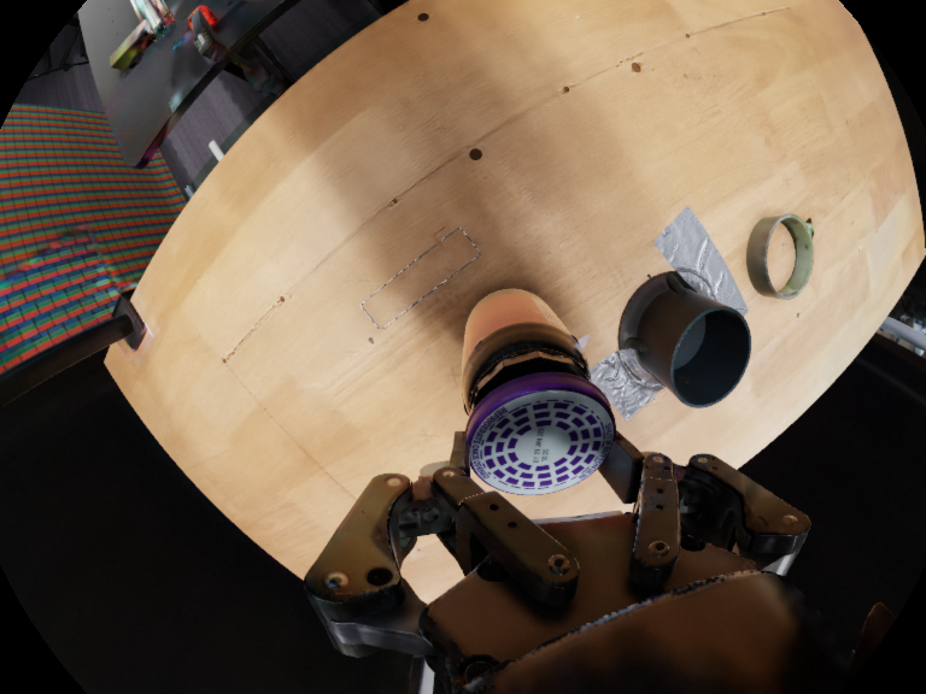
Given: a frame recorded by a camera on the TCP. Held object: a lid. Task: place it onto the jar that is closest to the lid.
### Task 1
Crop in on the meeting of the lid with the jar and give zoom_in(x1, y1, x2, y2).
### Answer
zoom_in(420, 300, 650, 530)
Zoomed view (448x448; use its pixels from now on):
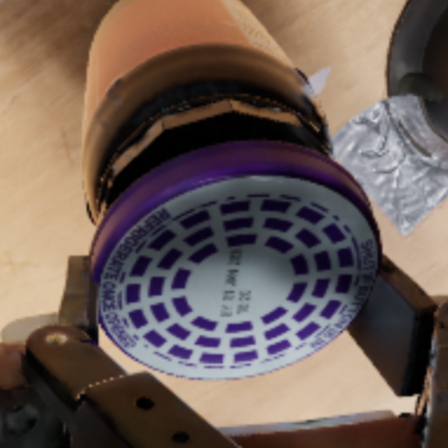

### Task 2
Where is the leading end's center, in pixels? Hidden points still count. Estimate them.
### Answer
x=234, y=262

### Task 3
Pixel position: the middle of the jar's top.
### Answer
x=227, y=231

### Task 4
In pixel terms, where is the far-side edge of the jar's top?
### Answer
x=253, y=325

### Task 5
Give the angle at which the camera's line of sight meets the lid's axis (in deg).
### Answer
44°

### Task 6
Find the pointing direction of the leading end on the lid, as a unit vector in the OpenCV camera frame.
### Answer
[0.01, -0.47, 0.88]

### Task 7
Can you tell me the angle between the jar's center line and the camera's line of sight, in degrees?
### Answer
33°

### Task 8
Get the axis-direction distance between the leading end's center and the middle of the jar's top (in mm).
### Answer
6.7 mm

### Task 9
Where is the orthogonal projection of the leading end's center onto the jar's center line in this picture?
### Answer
x=231, y=247

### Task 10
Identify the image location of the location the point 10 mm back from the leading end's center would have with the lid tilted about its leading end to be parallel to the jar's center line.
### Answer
x=242, y=287

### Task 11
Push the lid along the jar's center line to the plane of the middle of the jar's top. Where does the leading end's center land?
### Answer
x=230, y=246

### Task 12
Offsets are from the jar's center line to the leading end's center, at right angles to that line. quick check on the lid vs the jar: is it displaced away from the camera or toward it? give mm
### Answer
away from the camera, 4.4 mm

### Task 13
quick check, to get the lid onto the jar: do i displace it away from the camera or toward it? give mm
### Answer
toward the camera, 4.4 mm

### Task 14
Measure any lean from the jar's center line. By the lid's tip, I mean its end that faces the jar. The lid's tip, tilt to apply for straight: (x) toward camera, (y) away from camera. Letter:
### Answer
y

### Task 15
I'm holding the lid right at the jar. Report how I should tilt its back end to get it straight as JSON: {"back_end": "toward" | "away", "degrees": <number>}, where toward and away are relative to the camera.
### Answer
{"back_end": "toward", "degrees": 8}

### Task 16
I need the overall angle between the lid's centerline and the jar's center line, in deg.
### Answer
8°
